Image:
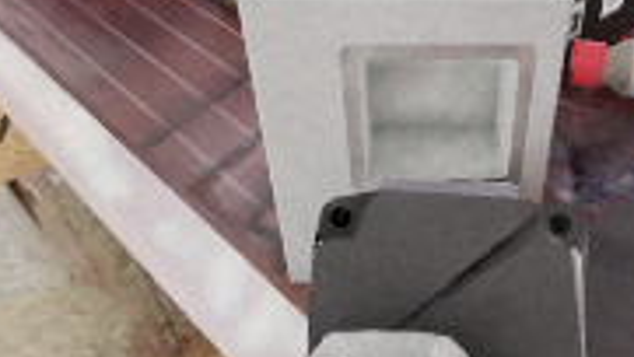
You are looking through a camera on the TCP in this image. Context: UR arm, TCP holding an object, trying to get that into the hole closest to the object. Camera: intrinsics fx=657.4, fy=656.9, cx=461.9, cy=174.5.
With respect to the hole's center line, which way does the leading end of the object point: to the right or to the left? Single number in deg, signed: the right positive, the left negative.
4
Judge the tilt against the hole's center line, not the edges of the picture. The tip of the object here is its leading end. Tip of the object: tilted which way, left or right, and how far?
4° to the right
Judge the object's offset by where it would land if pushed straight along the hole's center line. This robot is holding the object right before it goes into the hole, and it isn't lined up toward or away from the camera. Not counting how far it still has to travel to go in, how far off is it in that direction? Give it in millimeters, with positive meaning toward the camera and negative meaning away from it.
-36.2 mm
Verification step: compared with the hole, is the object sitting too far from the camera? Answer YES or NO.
YES
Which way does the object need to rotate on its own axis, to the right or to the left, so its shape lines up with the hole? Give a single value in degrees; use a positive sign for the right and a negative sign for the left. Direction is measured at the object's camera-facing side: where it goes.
0
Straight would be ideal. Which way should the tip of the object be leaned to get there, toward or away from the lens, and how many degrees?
Away from the lens, 5°
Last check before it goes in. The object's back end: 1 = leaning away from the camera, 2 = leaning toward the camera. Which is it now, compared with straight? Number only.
1
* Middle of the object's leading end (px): (444, 222)
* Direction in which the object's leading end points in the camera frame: [0.00, -0.71, 0.71]
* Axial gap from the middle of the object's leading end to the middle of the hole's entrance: 15.0 mm
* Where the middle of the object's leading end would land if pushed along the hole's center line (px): (442, 196)
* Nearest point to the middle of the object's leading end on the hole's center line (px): (440, 148)
